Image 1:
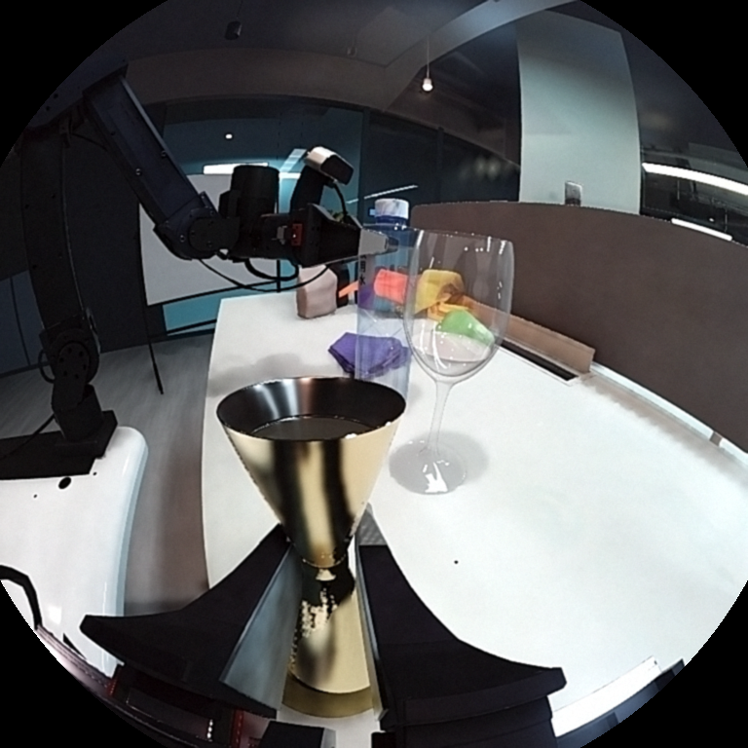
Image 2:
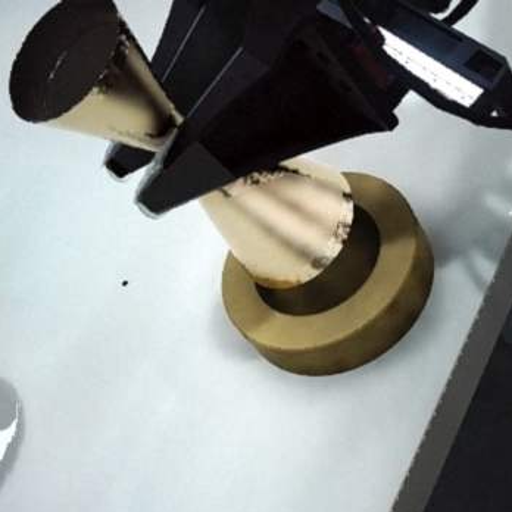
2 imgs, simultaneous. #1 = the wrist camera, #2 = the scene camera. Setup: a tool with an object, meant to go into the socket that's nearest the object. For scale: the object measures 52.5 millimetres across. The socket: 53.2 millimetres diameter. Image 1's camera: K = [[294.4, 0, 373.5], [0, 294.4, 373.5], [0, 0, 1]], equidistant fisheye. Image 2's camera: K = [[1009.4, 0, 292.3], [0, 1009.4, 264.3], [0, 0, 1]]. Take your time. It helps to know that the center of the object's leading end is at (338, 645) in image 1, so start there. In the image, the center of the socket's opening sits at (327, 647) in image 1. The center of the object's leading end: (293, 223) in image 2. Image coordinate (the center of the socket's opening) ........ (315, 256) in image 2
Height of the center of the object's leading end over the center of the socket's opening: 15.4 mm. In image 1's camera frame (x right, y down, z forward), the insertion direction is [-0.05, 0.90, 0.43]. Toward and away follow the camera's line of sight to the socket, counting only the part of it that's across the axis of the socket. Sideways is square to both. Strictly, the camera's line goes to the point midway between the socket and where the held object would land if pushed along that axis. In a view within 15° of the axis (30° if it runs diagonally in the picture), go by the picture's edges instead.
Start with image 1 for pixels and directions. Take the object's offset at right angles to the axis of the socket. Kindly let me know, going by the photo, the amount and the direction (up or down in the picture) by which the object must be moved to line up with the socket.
Up, 1.2 mm

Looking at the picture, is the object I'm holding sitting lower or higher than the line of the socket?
lower

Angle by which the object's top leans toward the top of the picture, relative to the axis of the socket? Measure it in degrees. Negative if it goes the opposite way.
12.4

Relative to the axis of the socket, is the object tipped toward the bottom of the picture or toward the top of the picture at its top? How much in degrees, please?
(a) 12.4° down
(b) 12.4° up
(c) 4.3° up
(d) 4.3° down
b
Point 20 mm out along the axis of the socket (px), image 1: (324, 640)
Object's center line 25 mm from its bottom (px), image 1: (334, 623)
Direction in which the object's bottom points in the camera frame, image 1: [-0.02, 0.97, 0.23]
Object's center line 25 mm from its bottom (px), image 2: (255, 196)
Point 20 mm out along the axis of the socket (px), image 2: (294, 227)
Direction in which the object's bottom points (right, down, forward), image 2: [0.54, 0.36, 0.76]
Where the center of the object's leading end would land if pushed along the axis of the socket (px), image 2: (309, 245)
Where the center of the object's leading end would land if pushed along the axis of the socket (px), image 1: (339, 650)

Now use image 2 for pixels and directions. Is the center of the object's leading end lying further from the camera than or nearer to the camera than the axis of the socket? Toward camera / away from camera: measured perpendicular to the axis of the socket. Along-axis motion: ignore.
Further

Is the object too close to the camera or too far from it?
Too far
